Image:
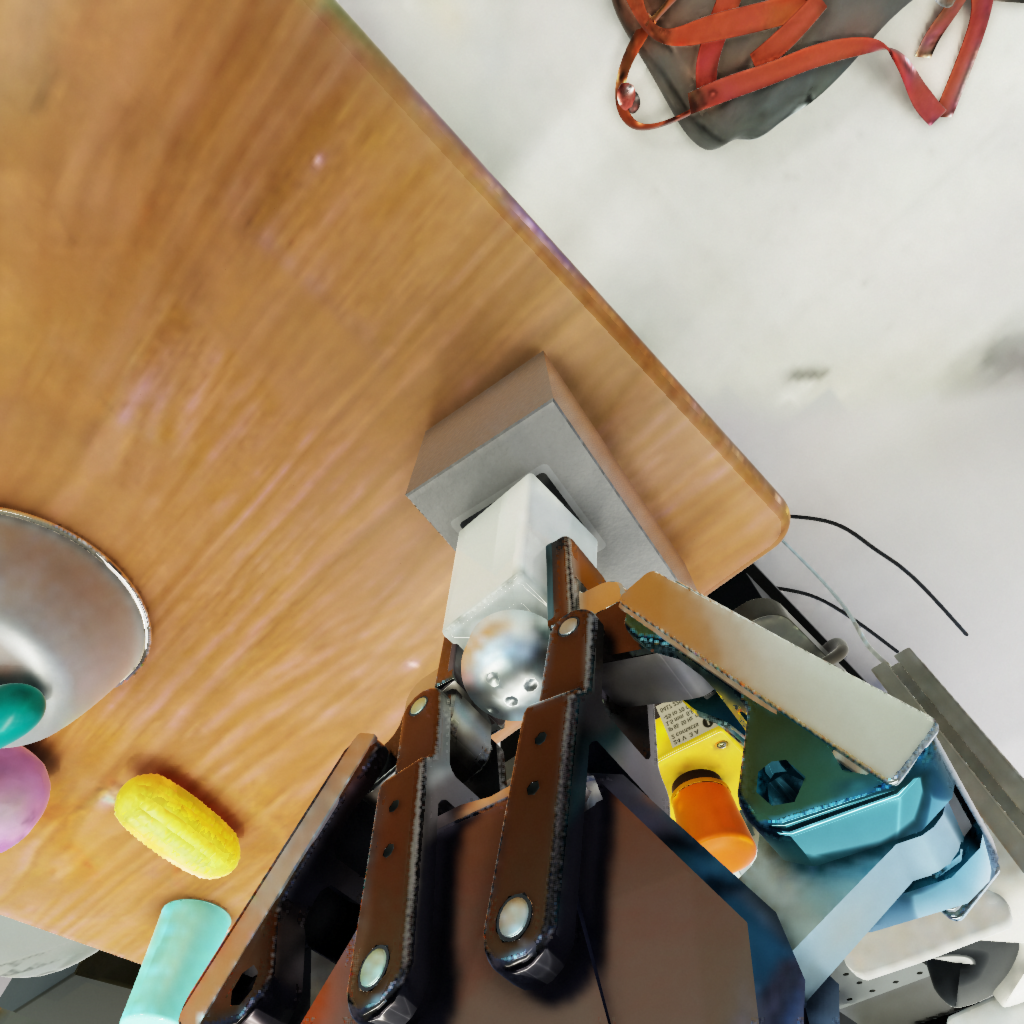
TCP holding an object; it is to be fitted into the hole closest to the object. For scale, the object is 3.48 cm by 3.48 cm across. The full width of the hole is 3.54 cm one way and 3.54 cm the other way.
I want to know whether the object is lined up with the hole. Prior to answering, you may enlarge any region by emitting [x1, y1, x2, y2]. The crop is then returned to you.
[280, 330, 720, 770]
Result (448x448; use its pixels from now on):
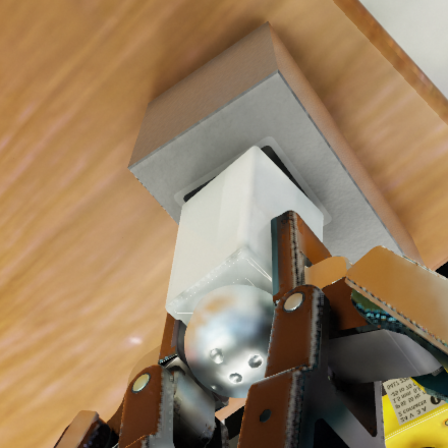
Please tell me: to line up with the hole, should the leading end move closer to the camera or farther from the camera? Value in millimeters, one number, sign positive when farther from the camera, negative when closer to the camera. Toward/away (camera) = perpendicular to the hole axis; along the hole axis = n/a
1
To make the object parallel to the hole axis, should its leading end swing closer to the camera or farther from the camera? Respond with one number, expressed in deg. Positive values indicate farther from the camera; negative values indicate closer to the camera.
-4.6
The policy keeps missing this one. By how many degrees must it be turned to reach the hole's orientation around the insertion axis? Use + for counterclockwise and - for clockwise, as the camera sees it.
-8.6°
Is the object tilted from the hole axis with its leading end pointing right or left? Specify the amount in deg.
right, 4.4°
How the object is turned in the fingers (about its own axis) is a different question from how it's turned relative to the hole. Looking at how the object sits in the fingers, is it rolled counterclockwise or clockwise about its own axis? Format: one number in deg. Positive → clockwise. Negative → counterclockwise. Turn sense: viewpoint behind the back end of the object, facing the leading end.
-7.3
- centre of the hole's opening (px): x=253, y=208
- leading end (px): x=252, y=210
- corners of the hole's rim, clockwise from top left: x=181, y=197, x=268, y=143, x=324, y=218, x=240, y=265
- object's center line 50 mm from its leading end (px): x=243, y=298
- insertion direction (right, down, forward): [-0.01, -0.50, 0.87]
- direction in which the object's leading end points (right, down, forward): [0.07, -0.43, 0.90]
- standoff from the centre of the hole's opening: 2 mm
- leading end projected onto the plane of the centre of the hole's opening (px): x=252, y=207
